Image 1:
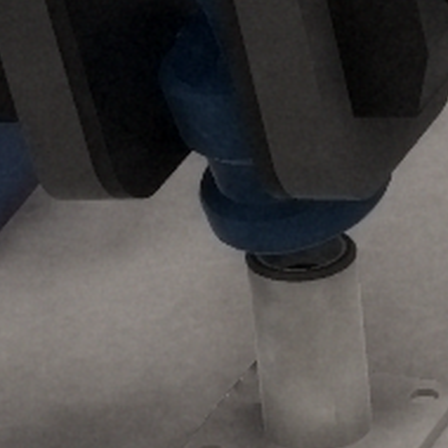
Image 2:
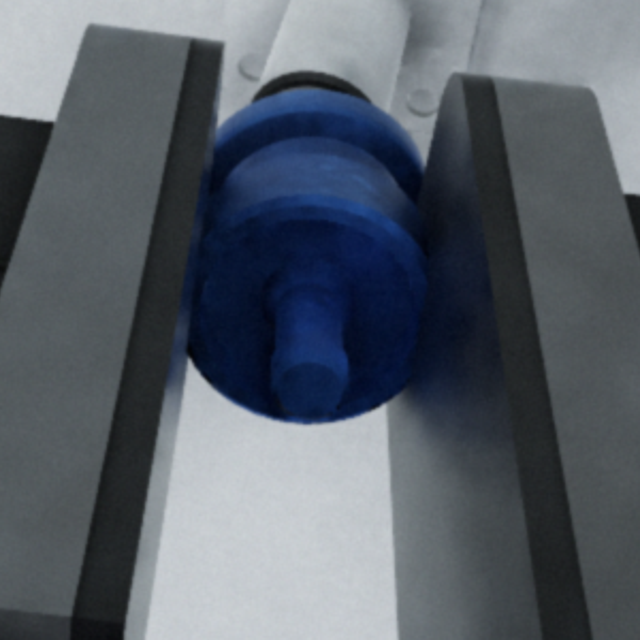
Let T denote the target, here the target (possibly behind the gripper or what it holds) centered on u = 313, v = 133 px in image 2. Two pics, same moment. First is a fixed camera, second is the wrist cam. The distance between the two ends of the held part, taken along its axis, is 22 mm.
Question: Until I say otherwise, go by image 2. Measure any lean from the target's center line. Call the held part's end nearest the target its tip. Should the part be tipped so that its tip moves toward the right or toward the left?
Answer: Its tip should move toward the right.
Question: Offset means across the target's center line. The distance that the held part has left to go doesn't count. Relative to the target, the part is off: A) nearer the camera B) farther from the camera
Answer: B
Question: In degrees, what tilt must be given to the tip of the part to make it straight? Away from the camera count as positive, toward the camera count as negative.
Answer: -15°
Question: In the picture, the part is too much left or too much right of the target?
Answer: Too much right
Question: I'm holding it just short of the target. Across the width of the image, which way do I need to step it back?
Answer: To the left.
